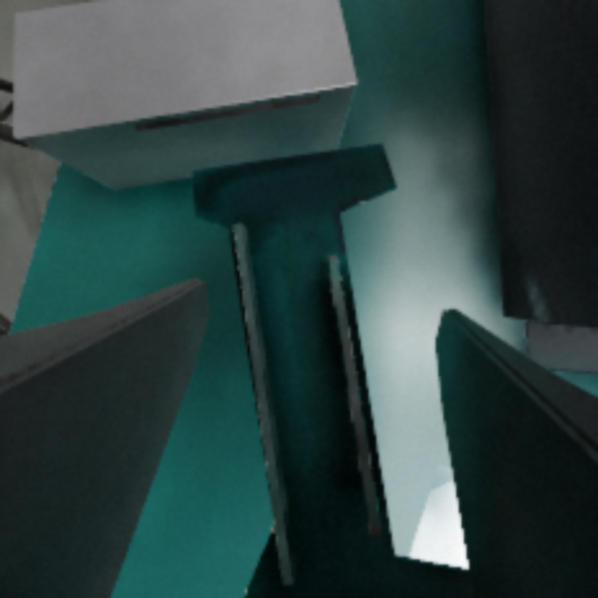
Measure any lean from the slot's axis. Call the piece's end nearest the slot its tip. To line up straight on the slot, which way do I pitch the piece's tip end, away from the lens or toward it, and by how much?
Toward the lens, 6°
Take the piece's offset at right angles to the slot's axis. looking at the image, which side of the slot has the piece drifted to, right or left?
right
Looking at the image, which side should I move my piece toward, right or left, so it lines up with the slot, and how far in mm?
Left, 14 mm
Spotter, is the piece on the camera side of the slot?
Yes
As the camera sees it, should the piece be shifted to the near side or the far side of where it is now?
the far side
